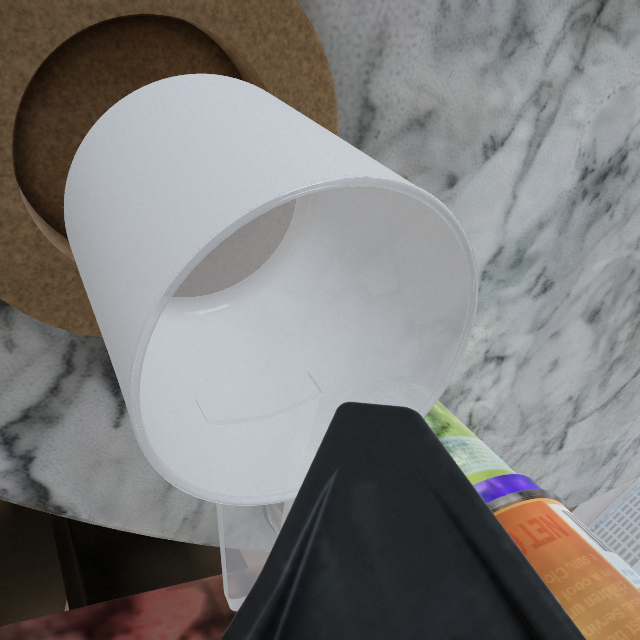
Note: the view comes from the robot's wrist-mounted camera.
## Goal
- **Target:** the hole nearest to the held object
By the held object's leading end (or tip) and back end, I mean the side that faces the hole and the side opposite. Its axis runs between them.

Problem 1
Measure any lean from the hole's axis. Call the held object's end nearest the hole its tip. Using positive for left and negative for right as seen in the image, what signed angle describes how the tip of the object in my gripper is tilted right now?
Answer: -2°

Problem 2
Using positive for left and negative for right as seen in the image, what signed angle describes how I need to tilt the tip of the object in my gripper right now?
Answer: 2°

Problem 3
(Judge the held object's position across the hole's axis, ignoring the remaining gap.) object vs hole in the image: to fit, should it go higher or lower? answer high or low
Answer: high

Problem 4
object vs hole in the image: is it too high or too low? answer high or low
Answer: low

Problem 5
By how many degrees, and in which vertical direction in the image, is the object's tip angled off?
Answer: 2° up

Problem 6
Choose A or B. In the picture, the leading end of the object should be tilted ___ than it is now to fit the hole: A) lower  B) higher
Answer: A

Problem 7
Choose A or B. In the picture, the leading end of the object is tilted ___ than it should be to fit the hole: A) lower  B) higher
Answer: B

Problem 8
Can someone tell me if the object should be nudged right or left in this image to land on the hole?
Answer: It should be nudged left.
